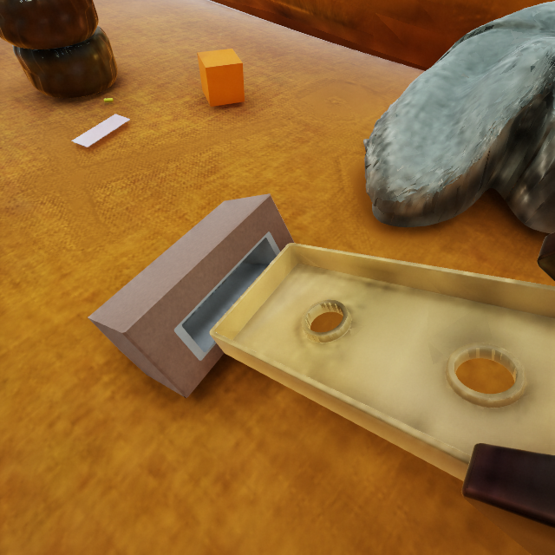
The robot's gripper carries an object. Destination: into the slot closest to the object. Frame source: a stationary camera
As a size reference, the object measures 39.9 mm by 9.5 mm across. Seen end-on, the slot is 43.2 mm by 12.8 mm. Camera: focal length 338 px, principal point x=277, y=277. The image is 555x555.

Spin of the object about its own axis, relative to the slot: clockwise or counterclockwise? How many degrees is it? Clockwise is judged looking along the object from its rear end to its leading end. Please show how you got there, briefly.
Across its leading end, its midline runs from x=214, y=343 to x=293, y=252
Matched to the slot, that would run from x=213, y=341 to x=294, y=254
So it's rolled about 2° counterclockwise
So: counterclockwise, 2°
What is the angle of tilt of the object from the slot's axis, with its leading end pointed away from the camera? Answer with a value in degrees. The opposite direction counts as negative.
-3
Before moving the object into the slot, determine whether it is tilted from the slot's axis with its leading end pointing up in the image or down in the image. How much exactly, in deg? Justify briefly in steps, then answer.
Leading end at x=257, y=293
50 mm back along its center line: x=419, y=346
If it were straight, that would be at x=420, y=316
The difference has a component of 30.3 px down in the image
At about 4.79 px/mm, that's 30.3 / 4.79 = 6.3 mm
Its rear end leans asin(6.3 / 50) = 7° that way, so its leading end points up in the image
So: up, 7°
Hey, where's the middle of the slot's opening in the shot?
x=237, y=291
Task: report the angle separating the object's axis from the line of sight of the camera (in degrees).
46°
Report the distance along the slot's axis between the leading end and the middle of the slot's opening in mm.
10.5 mm
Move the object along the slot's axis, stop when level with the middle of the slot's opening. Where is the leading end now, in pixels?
x=236, y=290
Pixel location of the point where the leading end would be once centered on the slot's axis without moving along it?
x=258, y=294
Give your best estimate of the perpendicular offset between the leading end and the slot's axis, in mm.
0.5 mm
